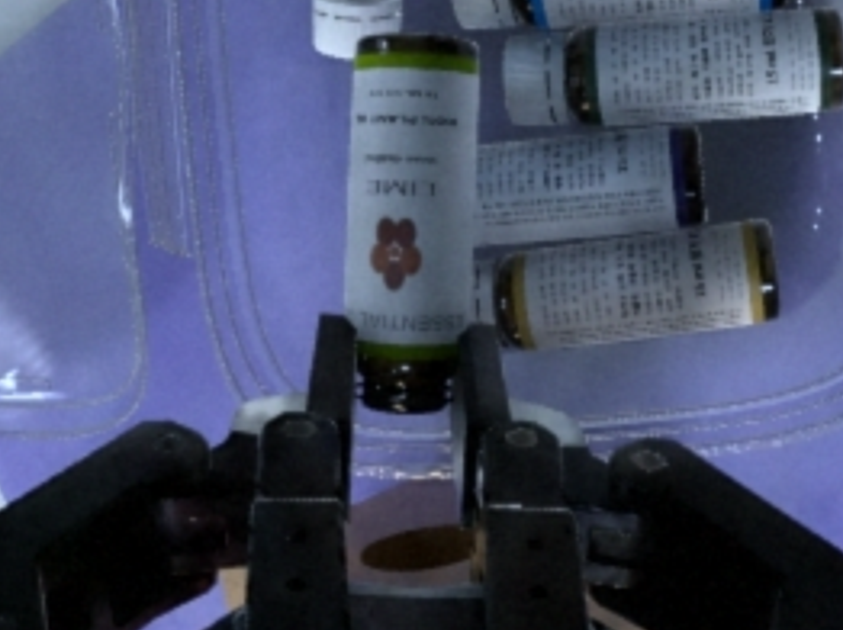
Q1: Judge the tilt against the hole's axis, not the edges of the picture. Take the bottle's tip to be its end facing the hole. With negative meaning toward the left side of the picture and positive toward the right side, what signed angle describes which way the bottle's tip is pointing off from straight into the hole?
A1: -11.0°

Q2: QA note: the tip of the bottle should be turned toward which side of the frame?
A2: Right

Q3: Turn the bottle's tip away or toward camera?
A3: toward

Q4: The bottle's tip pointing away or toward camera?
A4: away

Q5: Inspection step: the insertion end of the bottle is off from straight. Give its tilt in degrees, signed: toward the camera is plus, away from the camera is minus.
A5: -2.5°

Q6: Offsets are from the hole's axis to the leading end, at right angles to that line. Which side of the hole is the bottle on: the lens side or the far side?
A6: the lens side

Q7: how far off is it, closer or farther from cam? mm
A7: closer, 4.1 mm
